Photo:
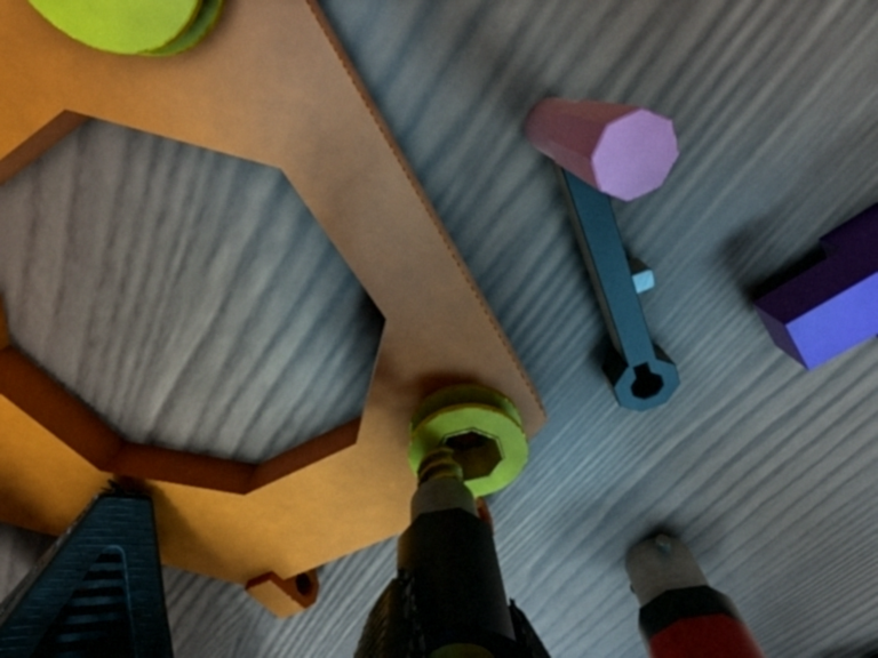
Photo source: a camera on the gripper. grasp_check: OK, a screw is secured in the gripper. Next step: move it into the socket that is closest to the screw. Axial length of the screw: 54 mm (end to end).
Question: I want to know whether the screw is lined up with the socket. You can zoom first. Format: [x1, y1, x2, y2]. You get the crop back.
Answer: [350, 390, 600, 640]
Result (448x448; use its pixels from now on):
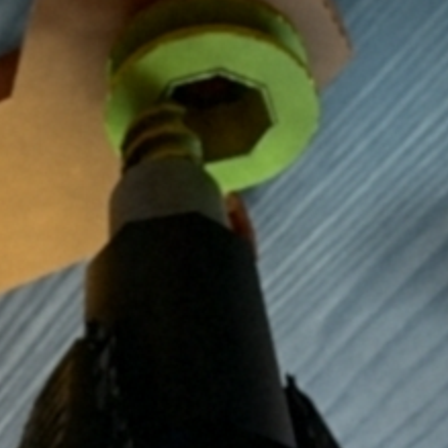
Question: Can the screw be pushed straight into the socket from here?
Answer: Not yet. Swing the screw's rear end 3° left and 6° away from the camera, pivoting on its leading end. Move the screw 8 mm right. Then push it straight in.
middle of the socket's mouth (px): [212, 120]
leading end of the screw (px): [158, 130]
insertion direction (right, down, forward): [-0.03, -0.48, 0.88]
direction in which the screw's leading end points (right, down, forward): [-0.06, -0.38, 0.92]
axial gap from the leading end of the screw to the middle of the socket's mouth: 2 mm
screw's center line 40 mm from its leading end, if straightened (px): [167, 393]
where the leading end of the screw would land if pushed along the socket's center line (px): [158, 120]
